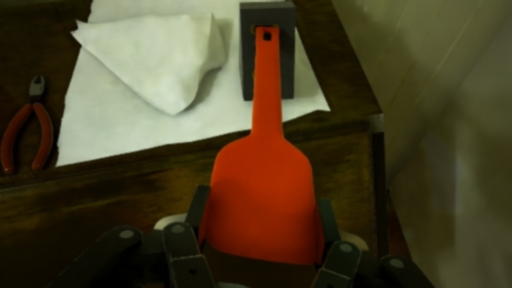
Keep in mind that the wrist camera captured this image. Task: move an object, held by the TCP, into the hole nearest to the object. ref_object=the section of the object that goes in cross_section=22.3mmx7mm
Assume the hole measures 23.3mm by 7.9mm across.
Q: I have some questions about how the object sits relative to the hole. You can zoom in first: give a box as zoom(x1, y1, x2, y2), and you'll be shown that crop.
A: zoom(220, 0, 320, 100)
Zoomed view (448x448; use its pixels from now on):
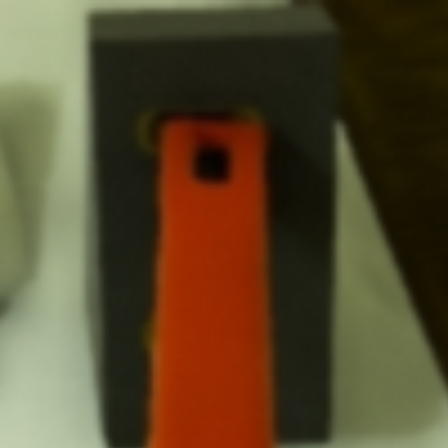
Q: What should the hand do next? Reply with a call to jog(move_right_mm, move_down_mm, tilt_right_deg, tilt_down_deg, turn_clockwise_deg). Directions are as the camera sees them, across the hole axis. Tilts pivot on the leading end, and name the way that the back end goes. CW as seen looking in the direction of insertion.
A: jog(-2.7, 0.5, 5, -10, -3)
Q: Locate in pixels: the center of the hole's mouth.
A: (200, 130)
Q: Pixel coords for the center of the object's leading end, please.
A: (214, 132)
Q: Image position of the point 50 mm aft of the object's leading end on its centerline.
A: (213, 237)
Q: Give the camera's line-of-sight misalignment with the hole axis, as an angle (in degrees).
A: 14 degrees
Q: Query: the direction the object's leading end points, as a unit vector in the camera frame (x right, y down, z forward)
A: [0.03, -0.63, 0.77]
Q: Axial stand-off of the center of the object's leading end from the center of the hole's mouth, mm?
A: Hard to tell from nearly end-on: about 0 to 29 mm. A look from the side would help.
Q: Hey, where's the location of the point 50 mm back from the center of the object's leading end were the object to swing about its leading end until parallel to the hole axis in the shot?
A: (234, 194)
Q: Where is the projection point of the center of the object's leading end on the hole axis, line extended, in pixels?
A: (202, 134)
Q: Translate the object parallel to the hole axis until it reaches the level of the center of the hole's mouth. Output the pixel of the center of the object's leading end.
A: (213, 128)
